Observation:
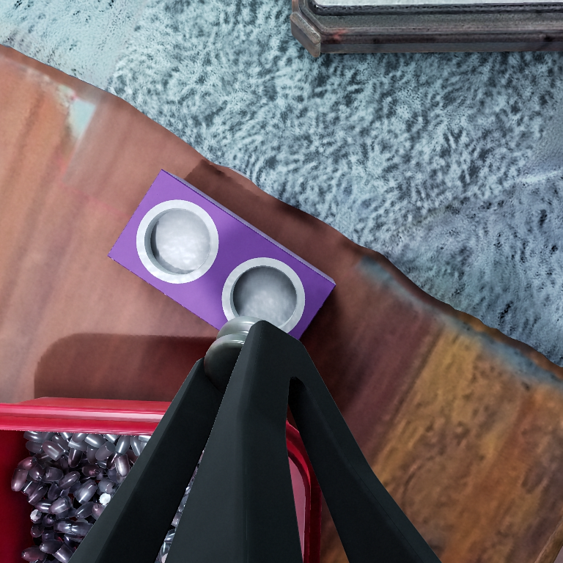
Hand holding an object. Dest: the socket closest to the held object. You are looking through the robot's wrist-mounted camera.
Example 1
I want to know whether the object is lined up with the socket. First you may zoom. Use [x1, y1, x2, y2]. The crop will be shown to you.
[170, 260, 350, 440]
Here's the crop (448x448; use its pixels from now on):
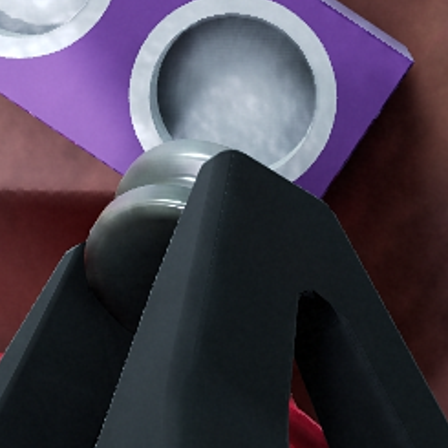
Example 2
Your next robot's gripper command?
Tilt the object's back end 10° to the right and 23° toward the top of the picture, pivoting on its leading end. Shift the object 7.2 mm toward the top of the picture. Then slide it straight in.
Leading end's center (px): (204, 212)
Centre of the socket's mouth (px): (232, 97)
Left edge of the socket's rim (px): (148, 96)
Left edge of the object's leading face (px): (121, 202)
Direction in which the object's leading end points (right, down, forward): [0.23, -0.46, 0.86]
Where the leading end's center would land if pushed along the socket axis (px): (237, 154)
